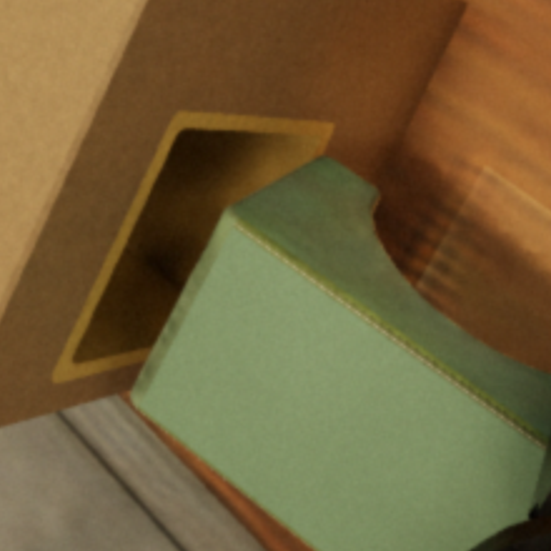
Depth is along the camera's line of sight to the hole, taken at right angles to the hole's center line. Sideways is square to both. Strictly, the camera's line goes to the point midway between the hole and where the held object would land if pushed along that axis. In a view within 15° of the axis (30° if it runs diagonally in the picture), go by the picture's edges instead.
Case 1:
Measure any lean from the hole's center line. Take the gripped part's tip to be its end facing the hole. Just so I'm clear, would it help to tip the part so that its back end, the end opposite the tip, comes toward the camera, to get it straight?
Yes
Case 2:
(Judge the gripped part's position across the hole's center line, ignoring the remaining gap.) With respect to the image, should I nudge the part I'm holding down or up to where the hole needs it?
up
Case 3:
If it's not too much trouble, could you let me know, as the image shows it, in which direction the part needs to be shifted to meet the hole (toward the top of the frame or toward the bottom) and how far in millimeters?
Toward the top of the frame, 0.9 mm
